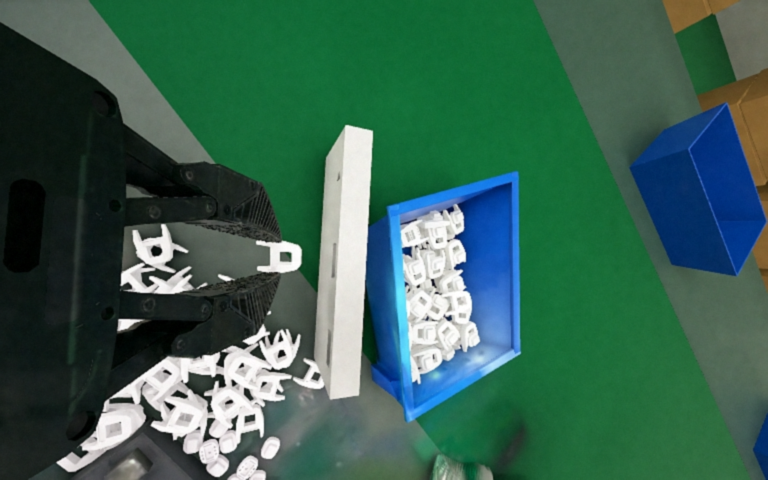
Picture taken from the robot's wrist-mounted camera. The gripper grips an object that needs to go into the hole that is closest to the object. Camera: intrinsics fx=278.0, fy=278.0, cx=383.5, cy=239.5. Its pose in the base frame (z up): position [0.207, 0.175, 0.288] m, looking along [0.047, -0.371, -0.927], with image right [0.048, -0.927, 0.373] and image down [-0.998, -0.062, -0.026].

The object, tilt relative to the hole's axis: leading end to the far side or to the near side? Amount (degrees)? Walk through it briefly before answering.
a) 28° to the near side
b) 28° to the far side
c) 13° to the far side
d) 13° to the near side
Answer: If it were straight, the object would be seen about 85° from end-on
It's seen about 98° from end-on
Its rear end leans 98 - 85 = 13° to the far side, so its leading end points to the near side
So: d
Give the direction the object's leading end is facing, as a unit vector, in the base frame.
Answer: [0.01, -0.97, 0.23]
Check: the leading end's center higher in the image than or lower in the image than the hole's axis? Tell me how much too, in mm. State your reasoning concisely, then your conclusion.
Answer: Leading end at x=300, y=257, hole at x=333, y=260
Gap along the axis ≈ 26.2 mm
Pushed straight in, it lands at x=336, y=258
Its miss has a component of 2.1 px toward the top of the picture
Scale that way ≈ 1.3 px/mm
Offset = 2.1 / 1.3 = 1.6 mm
So: 1.6 mm higher
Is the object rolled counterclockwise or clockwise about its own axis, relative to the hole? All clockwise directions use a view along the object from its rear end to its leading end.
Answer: Clockwise
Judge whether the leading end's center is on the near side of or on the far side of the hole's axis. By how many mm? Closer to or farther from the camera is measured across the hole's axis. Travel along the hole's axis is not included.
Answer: Unclear from this view: probably between 19.0 mm to the near side and 3.0 mm to the near side. A closer look or another angle would help.
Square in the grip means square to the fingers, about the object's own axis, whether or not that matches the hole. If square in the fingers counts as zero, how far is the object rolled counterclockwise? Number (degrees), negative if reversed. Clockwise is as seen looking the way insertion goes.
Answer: -17
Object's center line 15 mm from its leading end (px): x=279, y=256
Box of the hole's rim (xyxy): [331, 243, 336, 279]
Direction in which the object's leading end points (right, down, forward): [0.99, 0.05, 0.15]
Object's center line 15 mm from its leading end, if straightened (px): x=278, y=256
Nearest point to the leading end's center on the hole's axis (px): x=299, y=259
